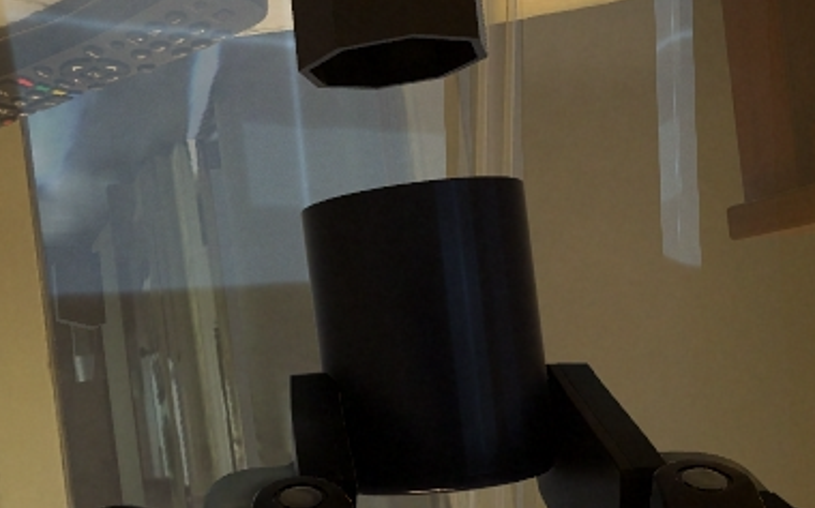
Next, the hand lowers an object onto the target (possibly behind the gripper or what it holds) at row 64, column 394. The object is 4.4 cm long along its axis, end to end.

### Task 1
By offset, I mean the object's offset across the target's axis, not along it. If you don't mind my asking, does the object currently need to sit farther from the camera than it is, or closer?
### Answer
closer

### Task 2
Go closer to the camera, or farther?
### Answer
Closer.
